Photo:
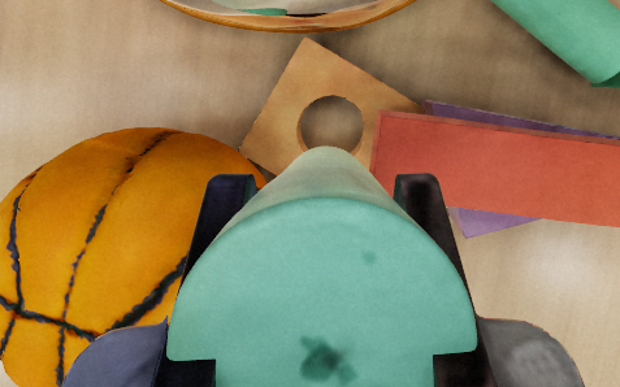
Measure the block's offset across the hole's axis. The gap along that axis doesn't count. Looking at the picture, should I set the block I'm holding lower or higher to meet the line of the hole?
higher
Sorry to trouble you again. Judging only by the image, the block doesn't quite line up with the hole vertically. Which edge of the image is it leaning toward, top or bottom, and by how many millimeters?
Bottom, 18.9 mm
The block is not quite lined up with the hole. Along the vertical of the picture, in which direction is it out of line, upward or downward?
Downward
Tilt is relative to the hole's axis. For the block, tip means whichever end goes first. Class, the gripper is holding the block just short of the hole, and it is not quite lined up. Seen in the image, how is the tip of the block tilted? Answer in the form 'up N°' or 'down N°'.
down 6.7°
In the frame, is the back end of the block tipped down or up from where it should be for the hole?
up
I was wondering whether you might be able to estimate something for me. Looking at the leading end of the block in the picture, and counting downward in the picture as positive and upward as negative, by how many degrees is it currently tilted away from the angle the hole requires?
+6.7°
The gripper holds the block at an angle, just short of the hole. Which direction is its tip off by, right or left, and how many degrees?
Left, 2.1 degrees
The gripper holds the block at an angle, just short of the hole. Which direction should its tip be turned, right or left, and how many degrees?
Right, 2.1 degrees
